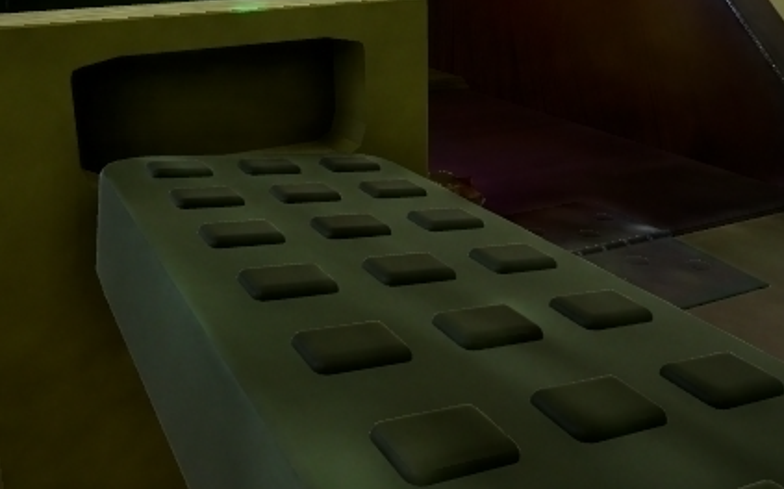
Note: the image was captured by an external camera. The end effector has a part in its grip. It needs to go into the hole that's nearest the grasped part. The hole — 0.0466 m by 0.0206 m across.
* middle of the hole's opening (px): (233, 111)
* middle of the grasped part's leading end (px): (241, 206)
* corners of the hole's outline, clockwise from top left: (68, 61), (364, 33), (367, 153), (84, 200)
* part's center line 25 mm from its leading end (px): (305, 266)
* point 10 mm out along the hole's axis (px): (254, 124)
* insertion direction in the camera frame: [-0.44, -0.19, 0.87]
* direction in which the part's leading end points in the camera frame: [-0.45, -0.21, 0.87]
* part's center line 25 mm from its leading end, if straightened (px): (304, 263)
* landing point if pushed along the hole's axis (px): (235, 201)
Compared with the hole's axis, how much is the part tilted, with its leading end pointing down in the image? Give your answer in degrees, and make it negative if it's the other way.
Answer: -0.7
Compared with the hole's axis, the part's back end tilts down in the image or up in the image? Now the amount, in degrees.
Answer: 0.7 degrees down
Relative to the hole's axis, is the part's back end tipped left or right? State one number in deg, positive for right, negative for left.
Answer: 0.3
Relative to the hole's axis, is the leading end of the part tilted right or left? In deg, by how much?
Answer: 0.3 degrees left
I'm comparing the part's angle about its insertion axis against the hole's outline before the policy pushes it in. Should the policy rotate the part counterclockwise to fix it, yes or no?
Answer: Yes.
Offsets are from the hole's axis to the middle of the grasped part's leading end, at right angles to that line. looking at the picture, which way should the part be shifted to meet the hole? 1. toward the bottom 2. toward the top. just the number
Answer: 2
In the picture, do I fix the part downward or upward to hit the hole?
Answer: Fix it upward in the picture.
